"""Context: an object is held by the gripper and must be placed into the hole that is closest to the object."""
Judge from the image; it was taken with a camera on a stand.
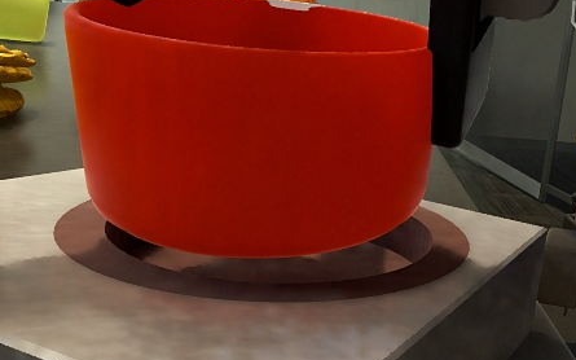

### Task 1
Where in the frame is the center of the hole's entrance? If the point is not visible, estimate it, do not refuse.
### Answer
(281, 224)
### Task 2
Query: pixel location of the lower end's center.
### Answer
(269, 196)
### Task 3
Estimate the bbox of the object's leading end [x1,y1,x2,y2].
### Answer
[100, 150, 415, 264]
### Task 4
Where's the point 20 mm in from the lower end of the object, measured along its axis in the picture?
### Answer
(271, 94)
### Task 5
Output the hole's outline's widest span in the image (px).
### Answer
328 px
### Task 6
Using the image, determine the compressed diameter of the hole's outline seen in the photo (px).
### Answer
96 px
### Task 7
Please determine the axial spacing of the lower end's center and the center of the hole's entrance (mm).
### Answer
7.8 mm
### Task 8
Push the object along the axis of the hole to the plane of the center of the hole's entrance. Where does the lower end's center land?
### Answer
(265, 235)
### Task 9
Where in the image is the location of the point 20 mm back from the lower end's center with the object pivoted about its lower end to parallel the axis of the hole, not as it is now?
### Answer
(277, 92)
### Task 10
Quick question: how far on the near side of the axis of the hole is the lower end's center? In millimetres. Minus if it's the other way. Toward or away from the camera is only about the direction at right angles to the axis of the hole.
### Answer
7.4
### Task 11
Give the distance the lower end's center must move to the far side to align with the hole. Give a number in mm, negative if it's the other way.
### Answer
7.4
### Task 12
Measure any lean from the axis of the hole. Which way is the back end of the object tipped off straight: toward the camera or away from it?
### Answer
The back end is tipped toward the camera.
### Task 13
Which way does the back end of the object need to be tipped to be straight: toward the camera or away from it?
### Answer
The back end needs to be tipped away from the camera.
